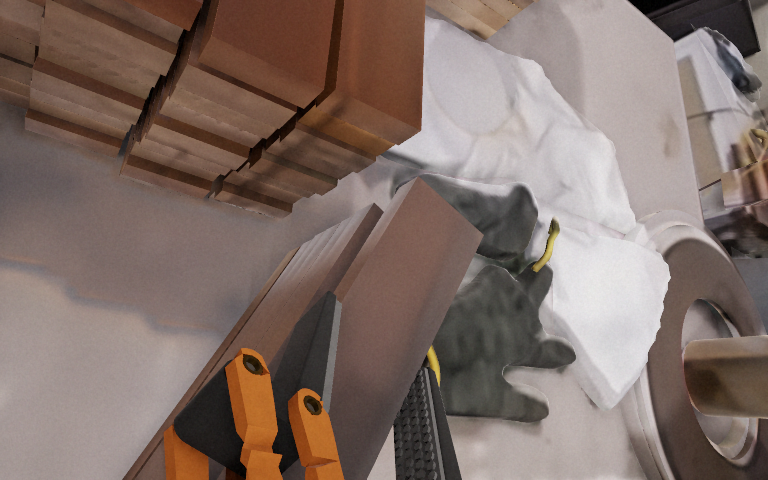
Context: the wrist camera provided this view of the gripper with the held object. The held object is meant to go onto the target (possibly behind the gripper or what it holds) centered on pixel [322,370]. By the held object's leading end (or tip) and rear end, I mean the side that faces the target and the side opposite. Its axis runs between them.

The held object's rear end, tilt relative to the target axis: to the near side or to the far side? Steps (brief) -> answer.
If it were straight, the held object would be seen about 32° from end-on
It's seen about 26° from end-on
Its rear end leans 32 - 26 = 6° to the near side, so its leading end points to the far side
Final answer: Near side
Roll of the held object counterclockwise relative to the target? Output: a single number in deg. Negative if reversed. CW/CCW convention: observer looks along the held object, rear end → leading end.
+1
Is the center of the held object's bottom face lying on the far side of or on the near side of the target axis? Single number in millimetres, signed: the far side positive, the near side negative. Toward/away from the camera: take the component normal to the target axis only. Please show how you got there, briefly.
Leading end at (347,365), target at (322,370)
Gap along the axis ≈ 14.4 mm
Pushed straight on, it lands at (331,366)
Its miss has a component of 9.3 px to the far side
Scale that way ≈ 1.96 px/mm
Offset = 9.3 / 1.96 = 4.7 mm
Final answer: +4.7
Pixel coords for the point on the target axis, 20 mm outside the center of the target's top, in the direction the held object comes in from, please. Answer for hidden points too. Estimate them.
(345,369)
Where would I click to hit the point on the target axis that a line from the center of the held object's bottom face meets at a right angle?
(338,369)
